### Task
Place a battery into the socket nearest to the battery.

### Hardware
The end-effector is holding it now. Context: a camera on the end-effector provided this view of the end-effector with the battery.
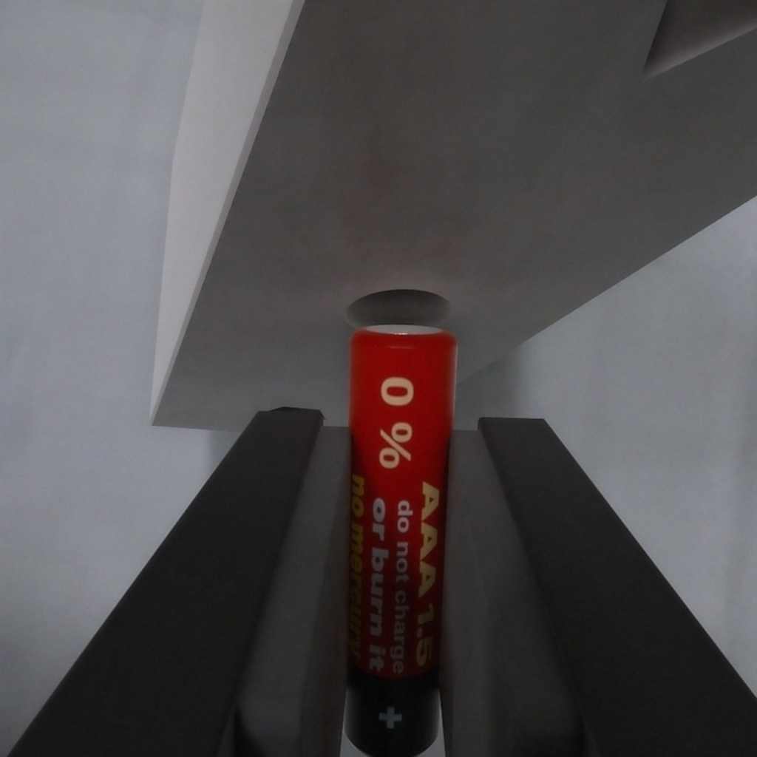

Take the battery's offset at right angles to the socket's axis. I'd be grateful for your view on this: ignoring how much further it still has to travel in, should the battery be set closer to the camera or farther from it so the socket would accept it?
farther
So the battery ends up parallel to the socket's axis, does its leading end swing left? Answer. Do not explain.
yes
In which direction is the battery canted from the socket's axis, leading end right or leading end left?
right
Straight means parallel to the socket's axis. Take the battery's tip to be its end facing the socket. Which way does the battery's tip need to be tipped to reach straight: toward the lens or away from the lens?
Away from the lens, by 30°.
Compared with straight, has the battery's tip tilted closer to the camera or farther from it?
Closer to the camera.
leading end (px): (403, 328)
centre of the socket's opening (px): (398, 314)
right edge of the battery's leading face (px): (458, 330)
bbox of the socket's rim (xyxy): [345, 289, 452, 336]
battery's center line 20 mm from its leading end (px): (397, 526)
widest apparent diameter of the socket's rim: 107 px
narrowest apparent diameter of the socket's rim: 47 px
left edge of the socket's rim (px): (344, 317)
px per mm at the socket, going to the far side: 4.3
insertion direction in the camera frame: [-0.04, -0.94, 0.34]
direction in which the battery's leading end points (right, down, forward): [0.02, -0.98, -0.18]
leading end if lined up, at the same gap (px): (399, 341)
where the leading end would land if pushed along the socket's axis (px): (402, 301)
